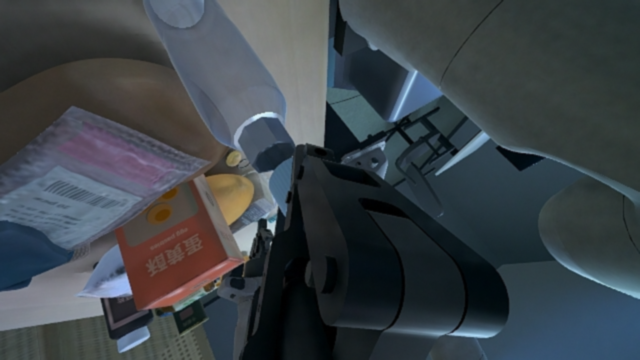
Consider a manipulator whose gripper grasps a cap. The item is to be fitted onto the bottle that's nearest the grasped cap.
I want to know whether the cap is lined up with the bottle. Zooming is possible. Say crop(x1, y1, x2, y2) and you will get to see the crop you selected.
crop(210, 120, 320, 230)
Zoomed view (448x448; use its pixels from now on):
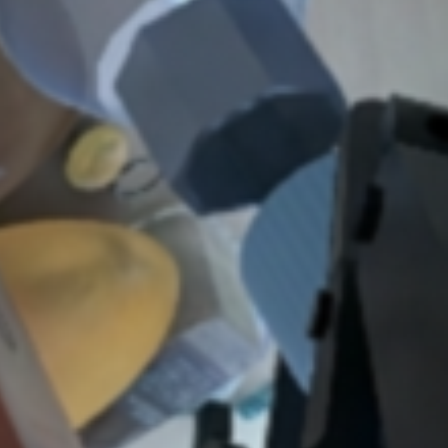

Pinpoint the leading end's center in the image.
[345, 230]

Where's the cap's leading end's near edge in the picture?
[304, 162]

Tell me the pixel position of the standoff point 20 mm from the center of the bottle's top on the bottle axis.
[337, 264]

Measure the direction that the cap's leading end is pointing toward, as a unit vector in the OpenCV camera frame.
[-0.48, -0.67, 0.57]

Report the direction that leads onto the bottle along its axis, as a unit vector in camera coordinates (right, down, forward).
[-0.53, -0.78, 0.33]

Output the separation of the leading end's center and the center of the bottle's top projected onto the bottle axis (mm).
11.2 mm

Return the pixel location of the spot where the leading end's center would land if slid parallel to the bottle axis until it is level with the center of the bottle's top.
[309, 173]

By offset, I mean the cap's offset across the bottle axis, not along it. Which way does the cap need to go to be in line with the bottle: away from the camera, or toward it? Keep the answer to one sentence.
It needs to go toward the camera.

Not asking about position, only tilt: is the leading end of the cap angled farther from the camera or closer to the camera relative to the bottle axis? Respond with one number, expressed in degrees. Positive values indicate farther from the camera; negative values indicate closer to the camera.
15

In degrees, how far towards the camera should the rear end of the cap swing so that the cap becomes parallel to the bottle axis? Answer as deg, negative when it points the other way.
-15

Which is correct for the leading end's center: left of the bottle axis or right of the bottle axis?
right
